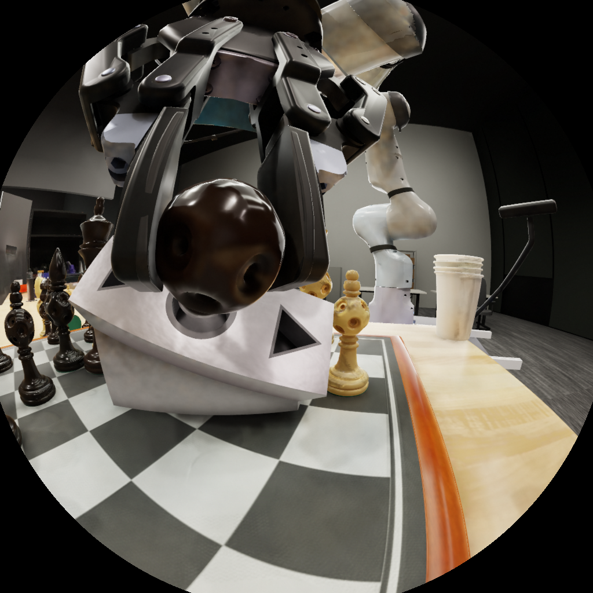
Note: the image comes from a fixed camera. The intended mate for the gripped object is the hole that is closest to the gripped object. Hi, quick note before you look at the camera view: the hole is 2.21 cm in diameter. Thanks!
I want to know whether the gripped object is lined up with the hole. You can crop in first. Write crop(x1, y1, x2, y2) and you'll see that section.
crop(0, 50, 340, 390)
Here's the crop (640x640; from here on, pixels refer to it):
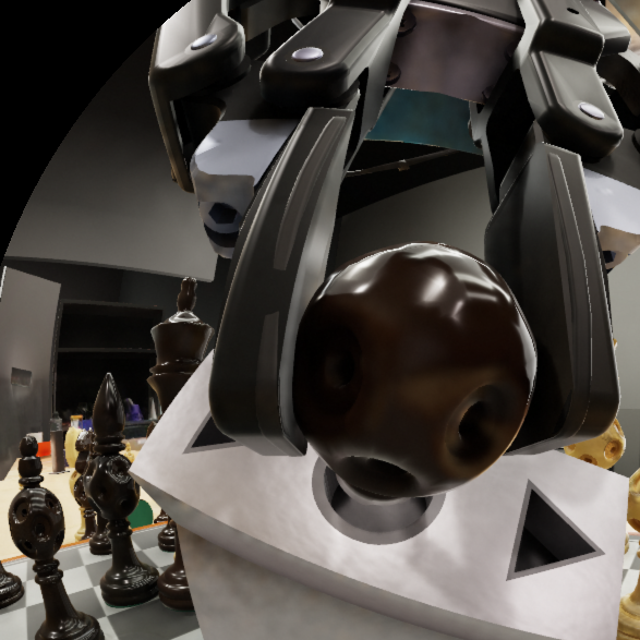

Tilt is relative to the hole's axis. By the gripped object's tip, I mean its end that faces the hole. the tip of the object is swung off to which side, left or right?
left

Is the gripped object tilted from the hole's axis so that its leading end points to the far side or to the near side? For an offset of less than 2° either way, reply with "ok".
far side

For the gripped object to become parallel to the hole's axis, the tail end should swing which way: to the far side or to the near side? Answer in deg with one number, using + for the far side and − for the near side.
+10

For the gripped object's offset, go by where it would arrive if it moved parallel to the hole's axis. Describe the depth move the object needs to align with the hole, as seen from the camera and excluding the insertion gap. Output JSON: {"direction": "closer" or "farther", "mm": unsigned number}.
{"direction": "farther", "mm": 1.7}

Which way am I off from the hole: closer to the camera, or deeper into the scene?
Closer to the camera.

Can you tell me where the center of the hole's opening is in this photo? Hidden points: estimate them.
(379,478)

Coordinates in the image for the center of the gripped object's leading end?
(380,462)

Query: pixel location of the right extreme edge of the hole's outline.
(435,480)

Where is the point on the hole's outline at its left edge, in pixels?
(323,476)

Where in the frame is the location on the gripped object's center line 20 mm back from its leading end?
(398,410)

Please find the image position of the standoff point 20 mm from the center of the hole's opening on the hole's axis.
(382,418)

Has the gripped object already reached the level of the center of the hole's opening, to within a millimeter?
no

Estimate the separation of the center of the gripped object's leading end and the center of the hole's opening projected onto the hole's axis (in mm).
9.6 mm

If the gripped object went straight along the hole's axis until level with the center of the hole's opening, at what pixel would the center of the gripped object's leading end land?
(379,486)
